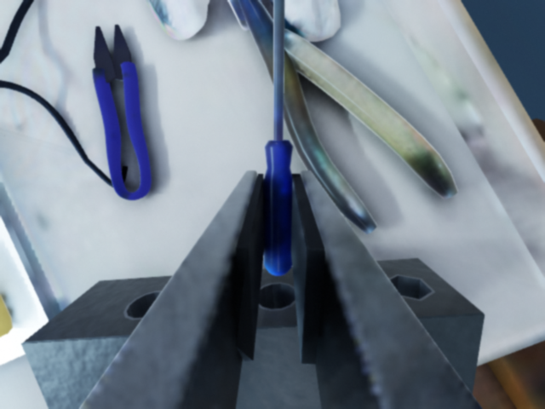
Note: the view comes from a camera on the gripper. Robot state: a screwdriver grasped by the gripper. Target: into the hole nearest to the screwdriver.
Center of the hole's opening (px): [276, 295]
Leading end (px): [278, 269]
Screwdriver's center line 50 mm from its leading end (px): [279, 140]
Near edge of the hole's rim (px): [277, 308]
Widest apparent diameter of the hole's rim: 41 px
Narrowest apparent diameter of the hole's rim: 25 px
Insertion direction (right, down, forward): [0.09, 0.96, 0.25]
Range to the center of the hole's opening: 10.8 cm
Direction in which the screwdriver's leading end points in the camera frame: [0.00, 0.94, 0.33]
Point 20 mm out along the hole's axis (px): [272, 251]
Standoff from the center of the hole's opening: 12 mm
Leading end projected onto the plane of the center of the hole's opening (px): [280, 295]
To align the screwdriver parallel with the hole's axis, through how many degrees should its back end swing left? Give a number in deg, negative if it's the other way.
5
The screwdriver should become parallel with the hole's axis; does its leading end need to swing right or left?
Right
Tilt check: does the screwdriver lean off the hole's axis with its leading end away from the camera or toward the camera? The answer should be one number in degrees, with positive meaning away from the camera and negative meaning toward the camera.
5
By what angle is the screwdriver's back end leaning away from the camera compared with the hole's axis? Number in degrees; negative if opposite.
-5
